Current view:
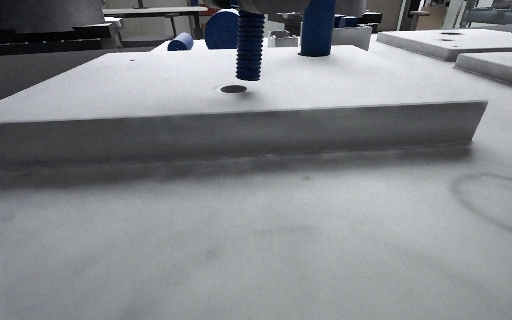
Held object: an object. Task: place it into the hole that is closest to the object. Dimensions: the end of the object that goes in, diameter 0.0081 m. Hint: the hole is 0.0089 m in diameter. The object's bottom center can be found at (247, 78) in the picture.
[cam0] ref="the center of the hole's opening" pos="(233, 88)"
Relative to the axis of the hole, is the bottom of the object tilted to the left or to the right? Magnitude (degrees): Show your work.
Bottom at (247, 78)
10 mm back along its center line: (249, 45)
If it were straight, that would be at (246, 45)
The difference has a component of 3.4 px to the right
At about 3.26 px/mm, that's 3.4 / 3.26 = 1.0 mm
Its upper end leans asin(1.0 / 10) = 6° that way, so its bottom points to the left
Answer: left, 6°
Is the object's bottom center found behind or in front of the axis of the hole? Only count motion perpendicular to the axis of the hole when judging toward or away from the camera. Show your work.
Bottom at (247, 78), hole at (233, 88)
Gap along the axis ≈ 4.1 mm
Pushed straight in, it lands at (248, 90)
Its miss has a component of 2.9 px toward the viewer
Scale that way ≈ 0.87 px/mm
Offset = 2.9 / 0.87 = 3.3 mm
Answer: in front
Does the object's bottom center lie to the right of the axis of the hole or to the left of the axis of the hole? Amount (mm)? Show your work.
Bottom at (247, 78), hole at (233, 88)
Gap along the axis ≈ 4.1 mm
Pushed straight in, it lands at (248, 90)
Its miss has a component of 14.7 px to the right
Scale that way ≈ 2.96 px/mm
Offset = 14.7 / 2.96 = 5.0 mm
Answer: right, 5.0 mm
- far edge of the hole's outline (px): (233, 85)
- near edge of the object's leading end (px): (248, 81)
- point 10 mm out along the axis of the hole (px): (231, 57)
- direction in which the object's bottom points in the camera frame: [-0.08, 0.88, 0.47]
